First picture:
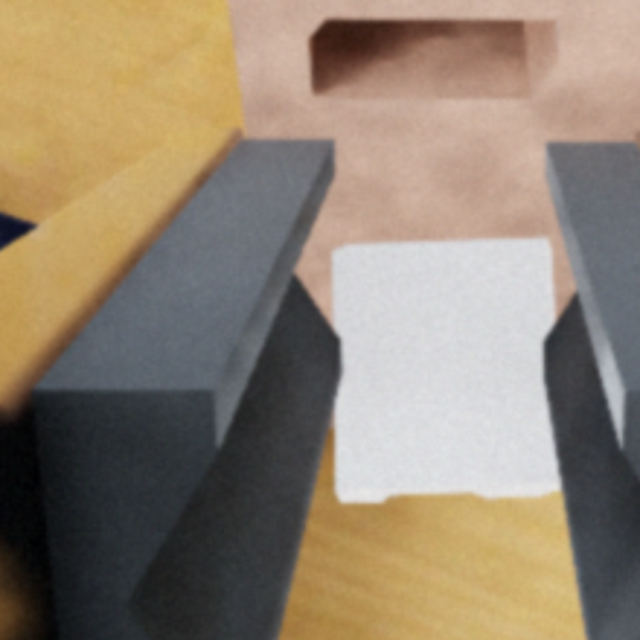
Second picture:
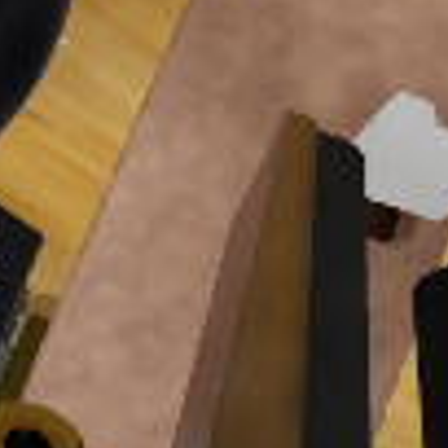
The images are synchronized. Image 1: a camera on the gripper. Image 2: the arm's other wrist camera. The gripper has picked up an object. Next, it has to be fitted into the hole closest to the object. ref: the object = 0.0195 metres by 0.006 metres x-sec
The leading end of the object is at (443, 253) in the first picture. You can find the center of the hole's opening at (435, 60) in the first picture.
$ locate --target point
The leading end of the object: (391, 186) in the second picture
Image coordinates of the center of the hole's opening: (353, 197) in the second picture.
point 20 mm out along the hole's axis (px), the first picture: (443, 223)
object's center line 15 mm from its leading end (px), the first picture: (448, 414)
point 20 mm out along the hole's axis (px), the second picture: (384, 188)
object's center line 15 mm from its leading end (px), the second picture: (429, 149)
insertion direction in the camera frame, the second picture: [-0.27, 0.20, 0.94]
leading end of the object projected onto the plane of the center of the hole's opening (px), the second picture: (355, 197)
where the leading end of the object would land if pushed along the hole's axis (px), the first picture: (433, 61)
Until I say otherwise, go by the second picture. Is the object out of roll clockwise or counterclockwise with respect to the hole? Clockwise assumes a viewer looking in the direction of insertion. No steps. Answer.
counterclockwise
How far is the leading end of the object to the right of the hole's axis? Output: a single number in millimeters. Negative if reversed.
0.2
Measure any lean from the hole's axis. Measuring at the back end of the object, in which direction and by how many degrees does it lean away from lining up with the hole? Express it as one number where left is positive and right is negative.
-6°
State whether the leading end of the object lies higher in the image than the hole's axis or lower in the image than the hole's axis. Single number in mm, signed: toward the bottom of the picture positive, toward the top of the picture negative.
-0.1
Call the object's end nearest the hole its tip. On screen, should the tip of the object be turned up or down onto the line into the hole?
up
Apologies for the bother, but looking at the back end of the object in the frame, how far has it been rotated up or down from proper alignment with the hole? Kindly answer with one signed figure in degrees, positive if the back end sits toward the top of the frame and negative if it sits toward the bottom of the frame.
+16°
